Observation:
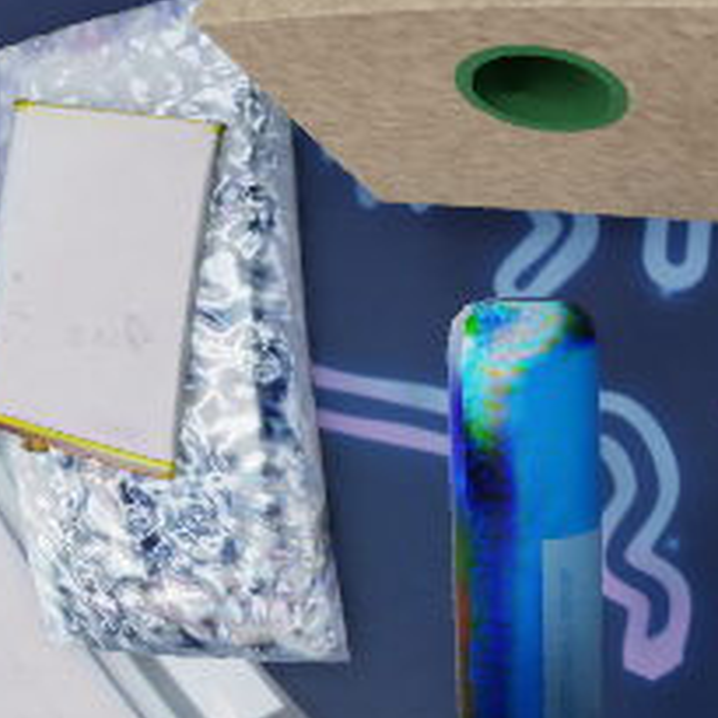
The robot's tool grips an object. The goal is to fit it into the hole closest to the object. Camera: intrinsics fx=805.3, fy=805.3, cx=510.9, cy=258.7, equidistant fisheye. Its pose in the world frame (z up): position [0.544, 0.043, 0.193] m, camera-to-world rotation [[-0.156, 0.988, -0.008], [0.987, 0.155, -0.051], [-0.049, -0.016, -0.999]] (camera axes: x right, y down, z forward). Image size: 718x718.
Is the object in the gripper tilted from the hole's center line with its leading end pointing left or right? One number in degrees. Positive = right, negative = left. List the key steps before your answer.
Leading end at [522, 297]
50 mm back along its center line: [527, 666]
If it were straight, that would be at [457, 684]
The difference has a component of 69.7 px right
At about 7.76 px/mm, that's 69.7 / 7.76 = 9.0 mm
Its back end leans asin(9.0 / 50) = 10° that way, so its leading end points left
Answer: -10

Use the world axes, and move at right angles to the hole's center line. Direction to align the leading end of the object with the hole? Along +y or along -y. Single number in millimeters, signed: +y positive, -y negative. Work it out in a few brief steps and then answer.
Move right ≈ -2.1 mm, along [0.01, 1.00, -0.04]
Move to the far side ≈ 0.2 mm, along [0.27, -0.04, -0.96]
y: -2.1 × 1.0 + 0.2 × -0.04 = -2.1 mm
Answer: -2.1

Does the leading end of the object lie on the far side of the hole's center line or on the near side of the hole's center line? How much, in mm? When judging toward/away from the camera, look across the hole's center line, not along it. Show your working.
Leading end at [522, 297], hole at [541, 92]
Gap along the axis ≈ 29.8 mm
Pushed straight in, it lands at [556, 94]
Its miss has a component of 0.7 px to the near side
Scale that way ≈ 3.34 px/mm
Offset = 0.7 / 3.34 = 0.2 mm
Answer: near side, 0.2 mm

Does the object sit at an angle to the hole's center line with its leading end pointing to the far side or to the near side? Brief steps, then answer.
If it were straight, the object would be seen about 76° from end-on
It's seen about 87° from end-on
Its back end leans 87 - 76 = 11° to the far side, so its leading end points to the near side
Answer: near side

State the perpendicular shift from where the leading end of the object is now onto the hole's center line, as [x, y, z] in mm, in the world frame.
[0.0, -2.1, -0.1]

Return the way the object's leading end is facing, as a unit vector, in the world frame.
[-0.98, -0.17, -0.08]

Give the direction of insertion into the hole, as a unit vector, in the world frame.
[-0.96, 0.00, -0.27]
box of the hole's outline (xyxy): [471, 54, 612, 125]
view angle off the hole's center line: 62°
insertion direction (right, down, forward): [0.16, -0.95, 0.28]
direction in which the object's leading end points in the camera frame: [-0.01, -1.00, 0.09]
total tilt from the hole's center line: 15°
